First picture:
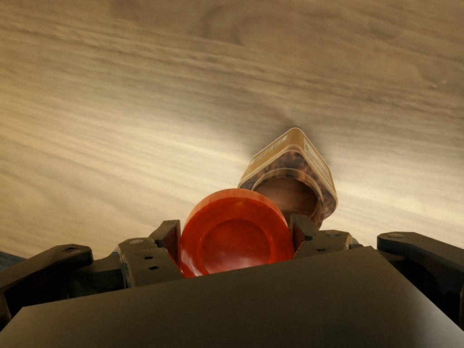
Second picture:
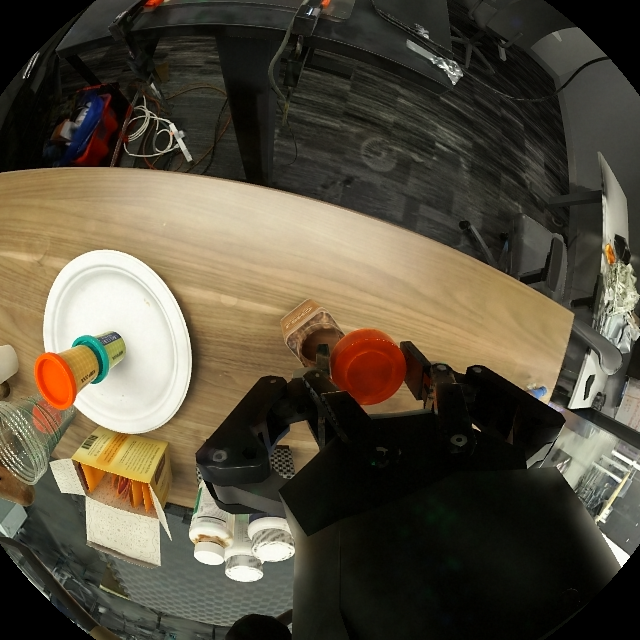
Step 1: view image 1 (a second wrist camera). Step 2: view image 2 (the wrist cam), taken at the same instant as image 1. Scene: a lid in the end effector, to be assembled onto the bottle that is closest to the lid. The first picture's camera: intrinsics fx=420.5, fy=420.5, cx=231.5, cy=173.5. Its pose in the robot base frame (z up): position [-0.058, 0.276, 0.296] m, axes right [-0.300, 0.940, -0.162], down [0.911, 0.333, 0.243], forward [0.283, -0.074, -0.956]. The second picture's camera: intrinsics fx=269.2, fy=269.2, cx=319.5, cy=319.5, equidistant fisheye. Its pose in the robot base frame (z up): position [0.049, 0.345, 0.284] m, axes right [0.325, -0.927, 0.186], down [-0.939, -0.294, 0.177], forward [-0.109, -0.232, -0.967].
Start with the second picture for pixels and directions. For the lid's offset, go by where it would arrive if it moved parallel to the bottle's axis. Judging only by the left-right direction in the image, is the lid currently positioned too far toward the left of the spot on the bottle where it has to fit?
No

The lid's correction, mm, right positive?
-18.7 mm

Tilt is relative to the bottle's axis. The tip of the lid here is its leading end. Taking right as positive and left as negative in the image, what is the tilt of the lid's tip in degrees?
10°

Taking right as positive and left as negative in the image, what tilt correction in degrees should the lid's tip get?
-10°
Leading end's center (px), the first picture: (235, 240)
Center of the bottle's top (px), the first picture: (284, 211)
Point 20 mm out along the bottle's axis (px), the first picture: (282, 227)
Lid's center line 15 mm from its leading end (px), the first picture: (236, 253)
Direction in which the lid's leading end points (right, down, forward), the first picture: [0.00, -0.15, 0.99]
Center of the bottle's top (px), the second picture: (324, 351)
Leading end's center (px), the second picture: (365, 362)
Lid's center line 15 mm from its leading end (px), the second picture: (369, 373)
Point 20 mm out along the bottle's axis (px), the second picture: (331, 360)
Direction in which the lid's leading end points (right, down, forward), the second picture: [-0.02, -0.27, 0.96]
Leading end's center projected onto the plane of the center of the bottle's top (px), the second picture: (350, 347)
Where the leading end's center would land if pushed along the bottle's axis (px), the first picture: (246, 214)
